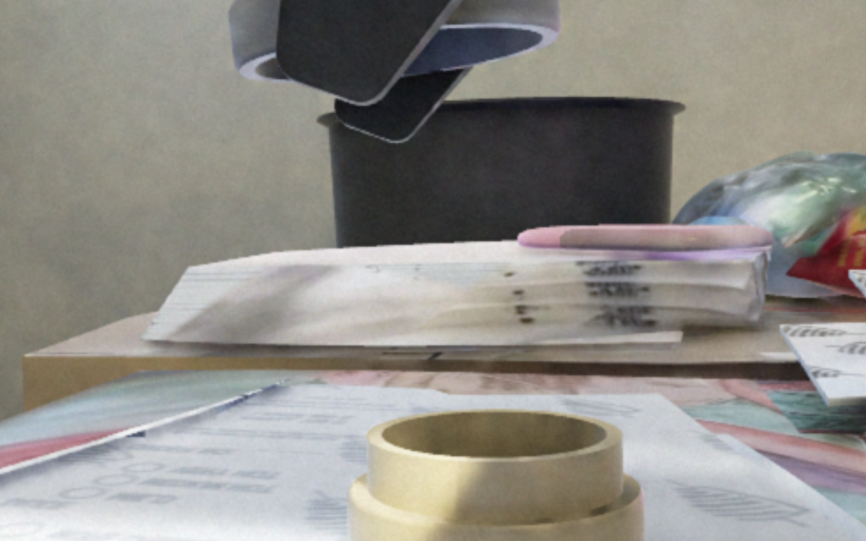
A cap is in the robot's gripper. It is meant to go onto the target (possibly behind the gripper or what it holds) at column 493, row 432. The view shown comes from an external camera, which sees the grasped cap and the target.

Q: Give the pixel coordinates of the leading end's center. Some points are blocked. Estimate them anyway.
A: [398, 56]
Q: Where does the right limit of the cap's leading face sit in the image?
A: [561, 37]
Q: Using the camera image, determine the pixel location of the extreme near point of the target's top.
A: [499, 462]
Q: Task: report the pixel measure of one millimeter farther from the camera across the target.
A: 1.6
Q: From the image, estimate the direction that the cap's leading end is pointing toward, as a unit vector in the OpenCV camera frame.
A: [0.11, 0.99, 0.05]
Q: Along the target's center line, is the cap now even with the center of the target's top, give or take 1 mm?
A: no
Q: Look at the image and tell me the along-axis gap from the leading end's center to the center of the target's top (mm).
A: 48.0 mm
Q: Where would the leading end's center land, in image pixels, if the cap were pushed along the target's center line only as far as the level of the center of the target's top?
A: [407, 449]
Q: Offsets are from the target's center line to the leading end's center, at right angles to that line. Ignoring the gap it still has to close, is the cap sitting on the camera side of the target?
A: Yes
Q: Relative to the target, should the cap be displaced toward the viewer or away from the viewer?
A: Away from the viewer
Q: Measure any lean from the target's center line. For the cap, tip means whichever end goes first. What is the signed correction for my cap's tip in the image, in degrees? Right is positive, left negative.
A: -5°
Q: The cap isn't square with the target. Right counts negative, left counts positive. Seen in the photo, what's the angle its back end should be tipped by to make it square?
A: -5°
